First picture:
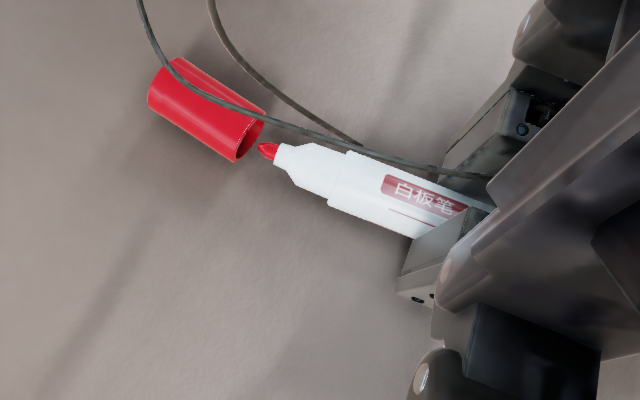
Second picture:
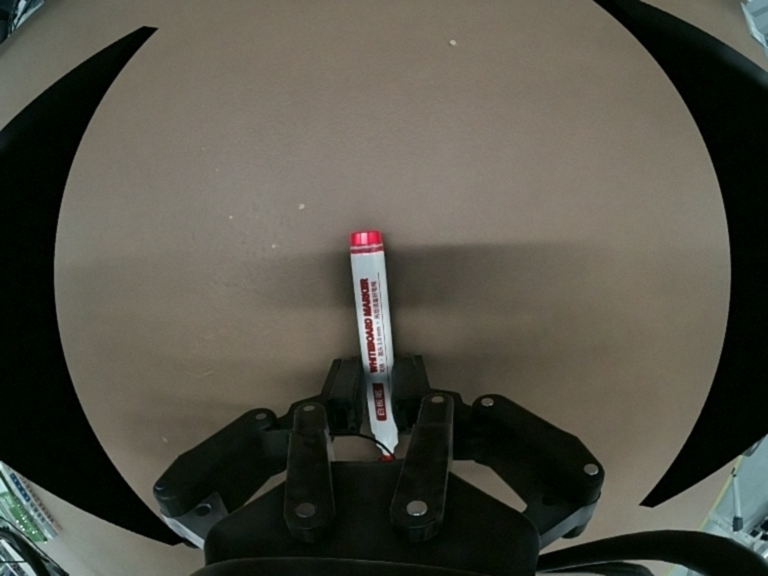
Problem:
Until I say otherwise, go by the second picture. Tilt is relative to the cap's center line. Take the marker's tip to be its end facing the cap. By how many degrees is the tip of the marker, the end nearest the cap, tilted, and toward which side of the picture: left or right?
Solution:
12° to the right
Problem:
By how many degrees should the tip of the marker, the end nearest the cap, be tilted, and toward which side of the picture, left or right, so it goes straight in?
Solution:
12° to the left
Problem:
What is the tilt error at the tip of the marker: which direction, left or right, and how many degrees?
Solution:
Right, 12°
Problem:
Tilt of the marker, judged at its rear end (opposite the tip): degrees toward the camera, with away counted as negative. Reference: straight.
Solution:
2°
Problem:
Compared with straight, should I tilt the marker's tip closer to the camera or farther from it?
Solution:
Closer to the camera.
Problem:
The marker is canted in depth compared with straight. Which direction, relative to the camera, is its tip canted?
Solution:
Away from the camera
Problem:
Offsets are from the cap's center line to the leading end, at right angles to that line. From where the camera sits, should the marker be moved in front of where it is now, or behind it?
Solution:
in front
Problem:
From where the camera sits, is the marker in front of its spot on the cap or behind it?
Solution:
behind
